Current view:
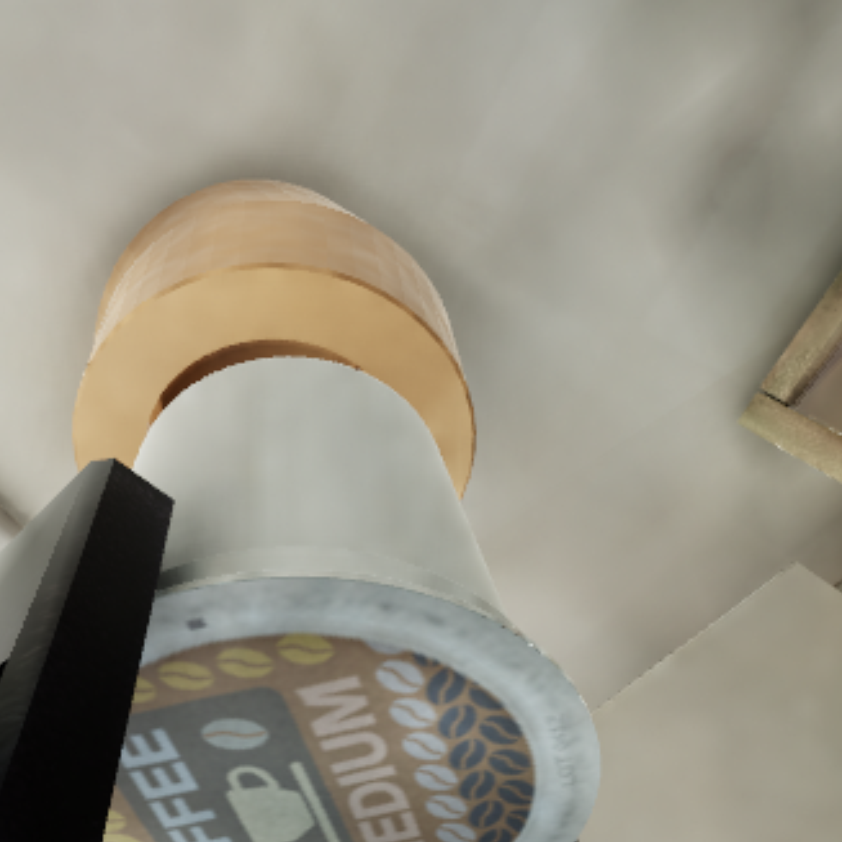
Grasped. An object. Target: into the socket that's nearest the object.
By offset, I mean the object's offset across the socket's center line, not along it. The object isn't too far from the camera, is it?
No, it isn't.

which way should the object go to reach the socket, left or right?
left

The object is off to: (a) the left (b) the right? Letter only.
b

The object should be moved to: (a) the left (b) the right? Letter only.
a
